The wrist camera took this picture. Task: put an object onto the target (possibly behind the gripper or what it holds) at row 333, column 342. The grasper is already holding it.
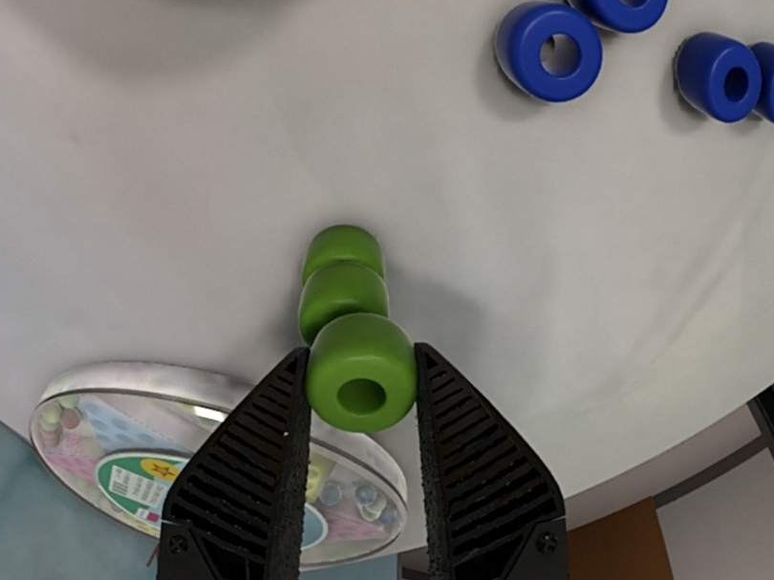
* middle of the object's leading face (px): [362, 351]
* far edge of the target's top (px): [341, 362]
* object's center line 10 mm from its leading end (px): [362, 374]
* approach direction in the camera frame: [0.08, -0.62, 0.78]
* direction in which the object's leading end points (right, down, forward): [0.08, -0.44, 0.89]
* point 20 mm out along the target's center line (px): [338, 386]
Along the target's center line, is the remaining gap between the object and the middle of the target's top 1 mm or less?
no
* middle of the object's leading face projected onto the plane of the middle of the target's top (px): [363, 324]
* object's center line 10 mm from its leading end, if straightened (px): [361, 380]
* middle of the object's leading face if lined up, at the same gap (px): [340, 359]
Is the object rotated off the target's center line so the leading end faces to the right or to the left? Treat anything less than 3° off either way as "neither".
neither
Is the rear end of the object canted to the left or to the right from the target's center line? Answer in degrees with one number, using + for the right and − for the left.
-0.1
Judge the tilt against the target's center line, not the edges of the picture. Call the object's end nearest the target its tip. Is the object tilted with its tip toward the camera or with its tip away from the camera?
It's tilted 11.7° with its tip away from the camera.
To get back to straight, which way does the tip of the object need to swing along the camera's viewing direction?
Toward the camera
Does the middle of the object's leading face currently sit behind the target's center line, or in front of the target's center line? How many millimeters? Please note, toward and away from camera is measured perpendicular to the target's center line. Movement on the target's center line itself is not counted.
4 mm in front
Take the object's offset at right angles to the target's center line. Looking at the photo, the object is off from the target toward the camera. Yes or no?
Yes
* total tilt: 11.7°
